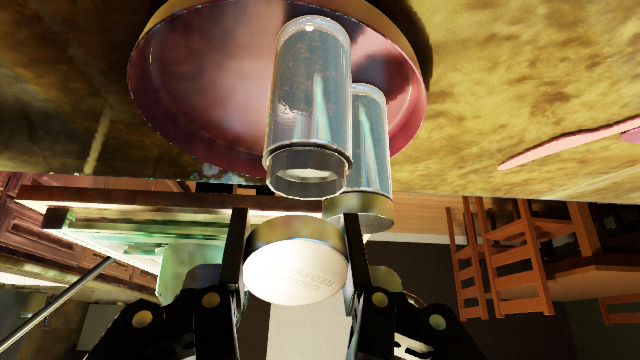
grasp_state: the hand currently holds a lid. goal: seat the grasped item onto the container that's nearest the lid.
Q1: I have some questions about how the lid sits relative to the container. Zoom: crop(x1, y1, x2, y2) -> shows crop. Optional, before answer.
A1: crop(210, 100, 420, 310)
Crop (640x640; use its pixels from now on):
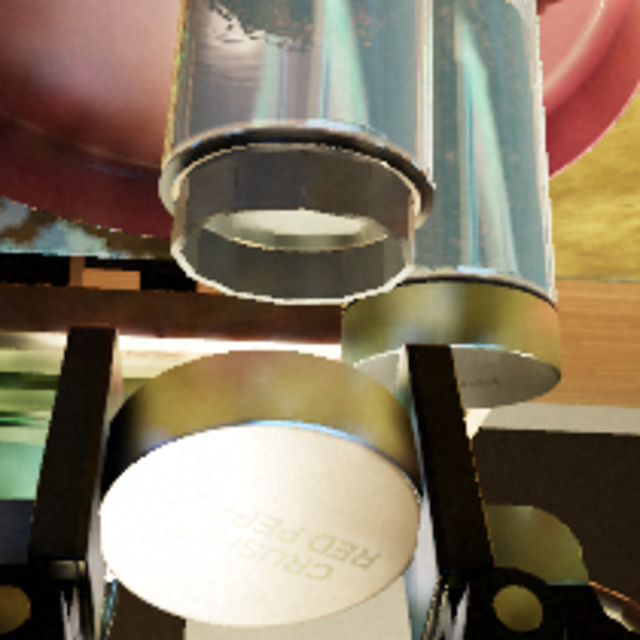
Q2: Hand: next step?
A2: Swing the lid's back end 3 degrees left and 28 degrees farther from the camera, pivoting on its leading end. Move the lid 3 mm right and 2 mm farther from the camera. Then slide it straight on.
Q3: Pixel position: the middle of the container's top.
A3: (294, 259)
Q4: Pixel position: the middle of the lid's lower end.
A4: (261, 460)
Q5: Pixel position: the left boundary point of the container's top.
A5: (171, 253)
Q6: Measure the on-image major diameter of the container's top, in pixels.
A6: 244 px
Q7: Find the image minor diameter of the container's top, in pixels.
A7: 99 px
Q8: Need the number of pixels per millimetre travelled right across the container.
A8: 6.5
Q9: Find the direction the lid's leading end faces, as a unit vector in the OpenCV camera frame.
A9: [-0.06, -0.61, 0.79]
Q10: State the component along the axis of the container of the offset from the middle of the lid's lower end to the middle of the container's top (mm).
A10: 31 mm
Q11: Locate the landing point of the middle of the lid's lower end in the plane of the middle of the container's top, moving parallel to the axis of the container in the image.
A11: (274, 254)
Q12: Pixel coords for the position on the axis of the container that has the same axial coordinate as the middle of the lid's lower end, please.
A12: (283, 464)
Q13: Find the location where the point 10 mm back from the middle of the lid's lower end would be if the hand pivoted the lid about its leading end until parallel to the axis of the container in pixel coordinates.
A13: (257, 534)
